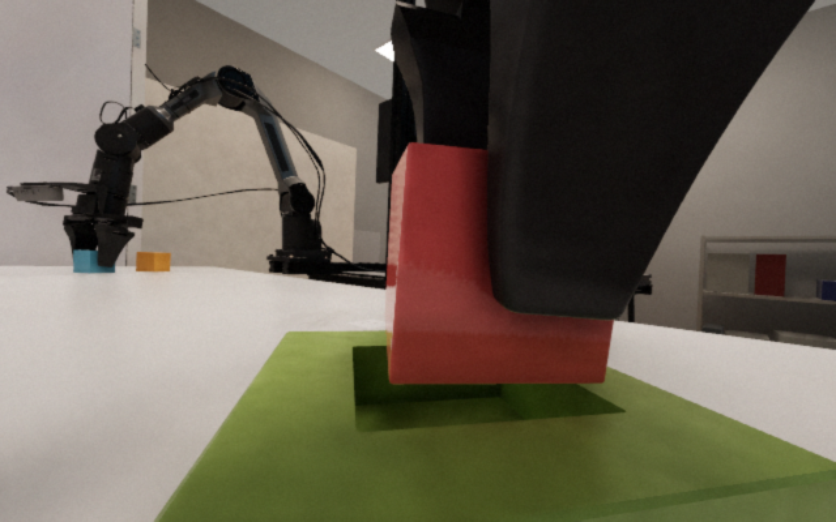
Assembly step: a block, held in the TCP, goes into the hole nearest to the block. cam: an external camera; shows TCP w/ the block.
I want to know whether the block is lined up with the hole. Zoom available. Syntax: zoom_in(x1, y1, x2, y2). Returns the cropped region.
zoom_in(330, 52, 800, 522)
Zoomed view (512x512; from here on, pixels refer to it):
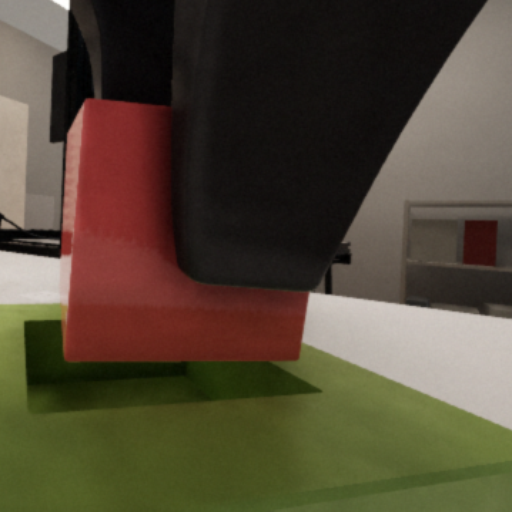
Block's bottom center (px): (152, 316)
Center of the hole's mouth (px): (137, 348)
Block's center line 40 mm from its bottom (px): (169, 128)
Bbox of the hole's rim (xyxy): [20, 317, 325, 415]
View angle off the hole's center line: 71°
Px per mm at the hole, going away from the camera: 1.7
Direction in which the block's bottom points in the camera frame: [-0.07, 0.99, 0.13]
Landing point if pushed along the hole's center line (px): (151, 339)
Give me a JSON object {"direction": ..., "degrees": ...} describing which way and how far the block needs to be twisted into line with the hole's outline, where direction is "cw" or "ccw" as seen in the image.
{"direction": "ccw", "degrees": 5}
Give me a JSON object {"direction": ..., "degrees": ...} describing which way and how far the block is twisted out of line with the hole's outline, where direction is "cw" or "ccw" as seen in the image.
{"direction": "cw", "degrees": 5}
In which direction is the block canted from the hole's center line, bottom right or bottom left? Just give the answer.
Left
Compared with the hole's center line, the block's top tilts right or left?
Right
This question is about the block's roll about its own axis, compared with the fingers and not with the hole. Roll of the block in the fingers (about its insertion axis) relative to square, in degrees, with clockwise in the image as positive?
3°
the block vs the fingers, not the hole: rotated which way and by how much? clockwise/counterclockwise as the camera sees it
clockwise, 3°
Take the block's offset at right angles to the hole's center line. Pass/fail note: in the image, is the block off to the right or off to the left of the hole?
Off to the right
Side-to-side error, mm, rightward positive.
2.9 mm
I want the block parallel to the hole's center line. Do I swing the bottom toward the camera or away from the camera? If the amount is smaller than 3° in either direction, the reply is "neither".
Toward
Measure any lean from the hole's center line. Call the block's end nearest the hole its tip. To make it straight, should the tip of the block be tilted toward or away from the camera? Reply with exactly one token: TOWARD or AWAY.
TOWARD
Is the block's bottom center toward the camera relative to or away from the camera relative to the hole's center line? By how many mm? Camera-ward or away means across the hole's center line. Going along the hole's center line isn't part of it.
Away, 6.2 mm
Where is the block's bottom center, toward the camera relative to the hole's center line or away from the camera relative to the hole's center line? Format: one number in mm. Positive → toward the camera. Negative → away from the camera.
-6.2
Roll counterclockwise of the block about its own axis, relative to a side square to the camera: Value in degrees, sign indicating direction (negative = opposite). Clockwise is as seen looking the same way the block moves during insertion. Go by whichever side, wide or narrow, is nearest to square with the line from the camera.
19
